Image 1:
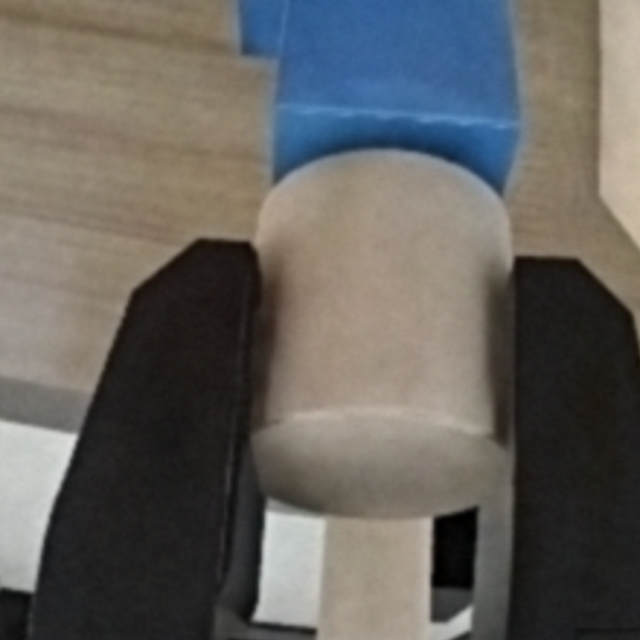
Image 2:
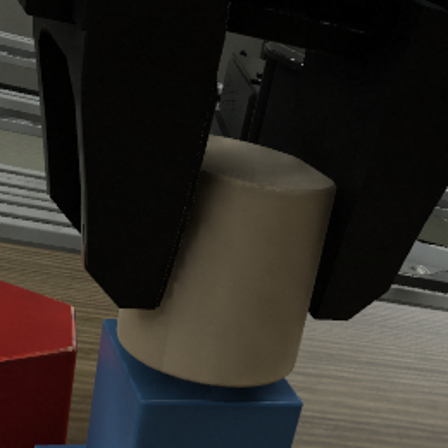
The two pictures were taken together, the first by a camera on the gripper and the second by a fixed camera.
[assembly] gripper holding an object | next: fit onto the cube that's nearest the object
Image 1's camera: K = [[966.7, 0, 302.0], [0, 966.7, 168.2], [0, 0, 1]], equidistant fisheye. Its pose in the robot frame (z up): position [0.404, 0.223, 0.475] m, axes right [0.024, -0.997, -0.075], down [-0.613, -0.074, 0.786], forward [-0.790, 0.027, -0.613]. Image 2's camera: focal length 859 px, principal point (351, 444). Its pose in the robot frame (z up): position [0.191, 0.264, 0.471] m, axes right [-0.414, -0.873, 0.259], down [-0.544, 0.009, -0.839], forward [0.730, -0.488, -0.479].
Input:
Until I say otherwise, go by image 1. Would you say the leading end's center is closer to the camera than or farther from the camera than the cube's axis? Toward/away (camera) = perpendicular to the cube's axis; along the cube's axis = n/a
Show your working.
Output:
Image 1: leading end at (384, 227), cube at (387, 196)
Image 2: leading end at (207, 347), cube at (201, 358)
Let g be the gap along the axis, d the offset away from image 1's camera, and s the offset to the right in image 1
s ≈ -0.2 mm
In image 1 it looks 3.7 mm out along the axis: 0.8 g + 0.59 d = 3.7
In image 2 it looks 2.0 mm out along the axis: 0.9 g - 0.39 d + 0.19 s = 2.0
Solving: g = 3.1 mm, d = 2.0 mm
So: Farther
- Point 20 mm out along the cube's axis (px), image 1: (382, 349)
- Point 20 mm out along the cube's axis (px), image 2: (223, 244)
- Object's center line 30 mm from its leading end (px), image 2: (241, 162)
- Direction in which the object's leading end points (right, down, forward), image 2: [-0.24, 0.86, 0.46]
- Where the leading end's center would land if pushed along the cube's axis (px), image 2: (204, 364)
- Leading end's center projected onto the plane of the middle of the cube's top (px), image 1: (384, 206)
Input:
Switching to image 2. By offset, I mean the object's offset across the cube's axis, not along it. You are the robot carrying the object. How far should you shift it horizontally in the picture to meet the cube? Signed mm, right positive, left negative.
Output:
-0.7 mm
